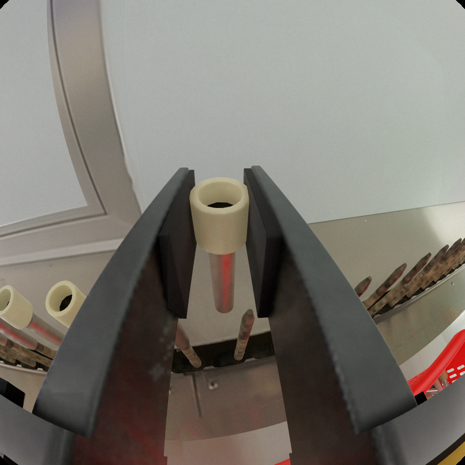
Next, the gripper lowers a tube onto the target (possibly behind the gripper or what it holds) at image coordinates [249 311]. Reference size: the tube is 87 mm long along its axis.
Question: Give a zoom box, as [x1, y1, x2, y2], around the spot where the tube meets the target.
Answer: [180, 250, 280, 350]
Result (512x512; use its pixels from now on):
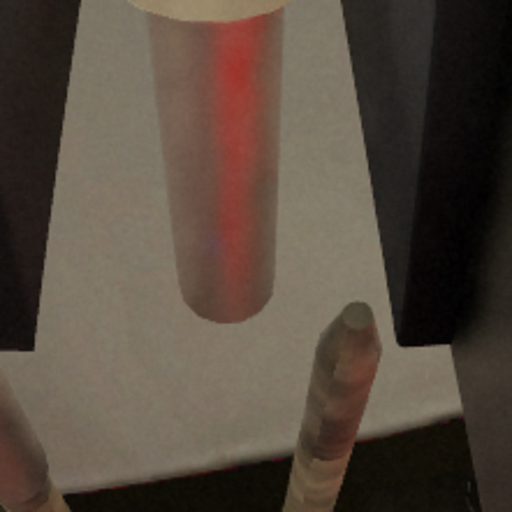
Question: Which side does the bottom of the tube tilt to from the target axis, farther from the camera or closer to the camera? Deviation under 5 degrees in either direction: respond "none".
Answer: none
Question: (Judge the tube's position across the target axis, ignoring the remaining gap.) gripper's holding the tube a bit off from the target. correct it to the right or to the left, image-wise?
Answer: to the right
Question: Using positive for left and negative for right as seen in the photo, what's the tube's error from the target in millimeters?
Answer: +16.9 mm
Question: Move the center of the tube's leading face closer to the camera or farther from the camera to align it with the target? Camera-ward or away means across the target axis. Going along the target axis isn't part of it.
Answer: closer
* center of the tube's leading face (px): (226, 280)
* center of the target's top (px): (357, 315)
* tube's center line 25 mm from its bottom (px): (222, 181)
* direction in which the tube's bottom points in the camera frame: [-0.01, 0.70, 0.72]
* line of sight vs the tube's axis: 25 degrees
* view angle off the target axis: 24 degrees
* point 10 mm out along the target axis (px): (365, 282)
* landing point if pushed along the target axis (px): (226, 284)
